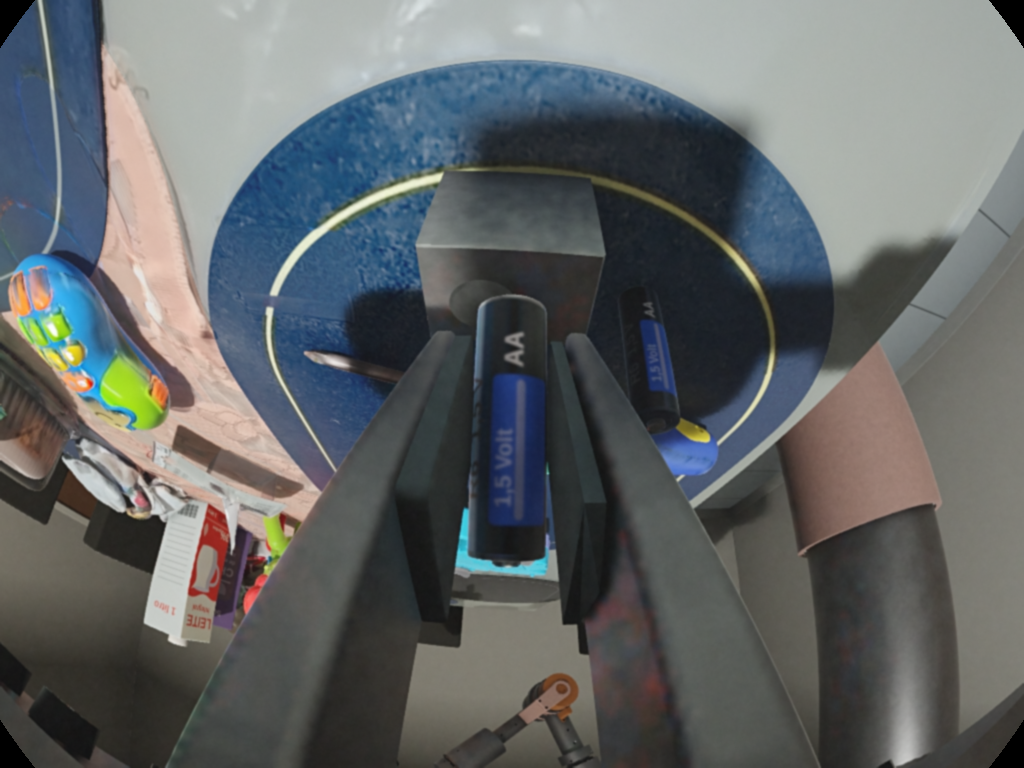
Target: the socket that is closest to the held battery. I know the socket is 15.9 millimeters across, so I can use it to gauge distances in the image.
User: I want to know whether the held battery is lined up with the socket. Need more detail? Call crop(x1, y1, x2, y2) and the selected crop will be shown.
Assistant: crop(300, 120, 780, 600)
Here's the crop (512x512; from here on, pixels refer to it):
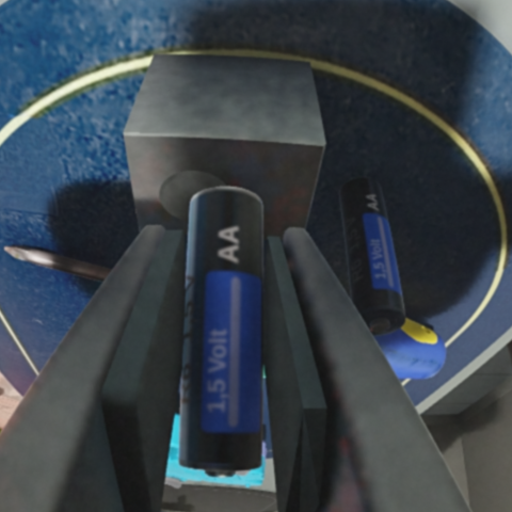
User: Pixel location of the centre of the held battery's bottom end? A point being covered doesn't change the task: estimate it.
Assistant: (226, 201)
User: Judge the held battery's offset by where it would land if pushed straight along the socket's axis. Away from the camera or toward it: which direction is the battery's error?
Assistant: Toward the camera.
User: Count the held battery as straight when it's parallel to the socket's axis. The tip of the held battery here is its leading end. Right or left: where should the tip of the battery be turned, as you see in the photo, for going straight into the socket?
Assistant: right
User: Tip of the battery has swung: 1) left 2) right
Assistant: 1
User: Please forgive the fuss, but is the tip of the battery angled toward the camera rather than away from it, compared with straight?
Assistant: Yes
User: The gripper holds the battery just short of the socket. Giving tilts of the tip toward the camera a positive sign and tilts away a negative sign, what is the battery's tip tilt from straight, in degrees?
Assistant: +17°
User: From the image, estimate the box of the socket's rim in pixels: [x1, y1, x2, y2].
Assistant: [159, 170, 231, 222]
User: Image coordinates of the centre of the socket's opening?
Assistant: (195, 197)
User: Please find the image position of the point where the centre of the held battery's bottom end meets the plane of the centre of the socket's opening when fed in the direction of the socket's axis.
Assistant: (228, 174)
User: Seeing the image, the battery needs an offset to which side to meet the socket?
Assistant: The left
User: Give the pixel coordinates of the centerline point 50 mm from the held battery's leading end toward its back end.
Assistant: (220, 473)
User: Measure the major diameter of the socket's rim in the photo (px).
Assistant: 73 px
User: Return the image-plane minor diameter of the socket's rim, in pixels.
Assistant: 51 px
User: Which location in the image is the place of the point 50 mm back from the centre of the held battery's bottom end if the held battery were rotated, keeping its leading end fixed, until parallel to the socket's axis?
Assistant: (207, 469)
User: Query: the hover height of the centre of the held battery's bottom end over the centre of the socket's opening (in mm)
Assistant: 8 mm
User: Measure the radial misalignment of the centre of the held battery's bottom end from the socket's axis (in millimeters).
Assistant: 10 mm
